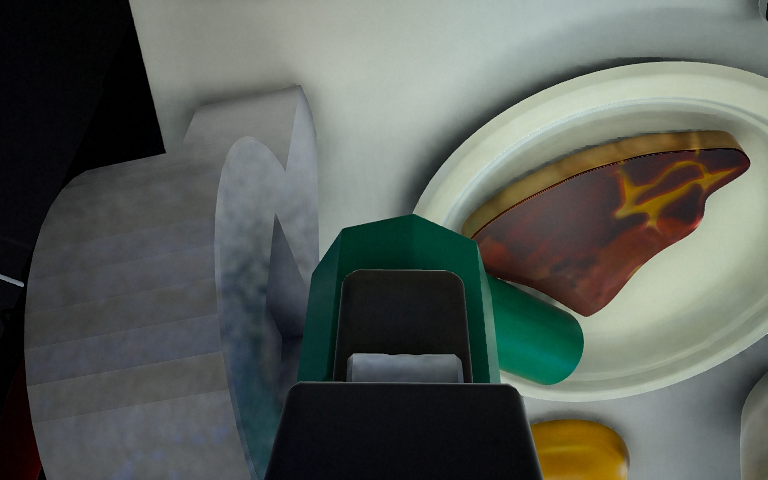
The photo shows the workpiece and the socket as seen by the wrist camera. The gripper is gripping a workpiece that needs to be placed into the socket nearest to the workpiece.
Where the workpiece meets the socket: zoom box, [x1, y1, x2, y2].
[210, 10, 680, 480]
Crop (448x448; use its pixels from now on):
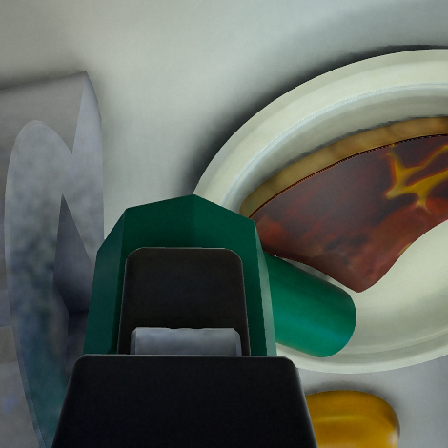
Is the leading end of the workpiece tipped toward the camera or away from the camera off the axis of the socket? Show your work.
If it were straight, the workpiece would be seen about 77° from end-on
It's seen about 71° from end-on
Its rear end leans 77 - 71 = 6° toward the camera, so its leading end points away from the camera
=> away
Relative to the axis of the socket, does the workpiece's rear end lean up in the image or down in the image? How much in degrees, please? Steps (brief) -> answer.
Leading end at (100, 337)
30 mm back along its center line: (232, 315)
If it were straight, that would be at (233, 314)
The difference has a component of 0.4 px down in the image
At about 4.69 px/mm, that's 0.4 / 4.69 = 0.1 mm
Its rear end leans asin(0.1 / 30) = 0° that way
=> 0 degrees
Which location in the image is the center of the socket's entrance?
(83, 319)
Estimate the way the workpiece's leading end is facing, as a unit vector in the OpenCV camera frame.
[-0.96, 0.20, 0.21]
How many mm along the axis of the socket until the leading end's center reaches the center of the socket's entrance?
3.1 mm
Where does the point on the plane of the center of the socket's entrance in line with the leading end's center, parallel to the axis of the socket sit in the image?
(86, 340)
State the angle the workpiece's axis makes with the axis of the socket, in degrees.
6 degrees
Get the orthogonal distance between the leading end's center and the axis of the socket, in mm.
4.7 mm
